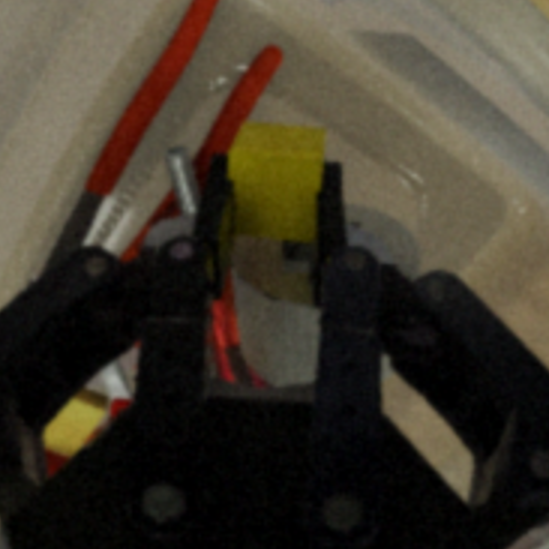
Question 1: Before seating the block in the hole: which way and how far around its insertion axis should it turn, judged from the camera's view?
counterclockwise 7°
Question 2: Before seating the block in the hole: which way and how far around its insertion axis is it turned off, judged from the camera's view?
clockwise 7°
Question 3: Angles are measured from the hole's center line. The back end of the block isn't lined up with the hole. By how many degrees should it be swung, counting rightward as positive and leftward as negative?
-5°
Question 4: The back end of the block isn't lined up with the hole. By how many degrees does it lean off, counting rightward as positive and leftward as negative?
+5°
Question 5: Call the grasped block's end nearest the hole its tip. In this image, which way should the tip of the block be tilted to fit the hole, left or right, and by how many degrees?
Right, 5 degrees
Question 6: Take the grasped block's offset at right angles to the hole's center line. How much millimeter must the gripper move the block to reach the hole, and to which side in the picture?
15 mm to the right
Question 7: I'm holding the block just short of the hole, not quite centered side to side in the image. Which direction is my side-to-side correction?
Rightward.
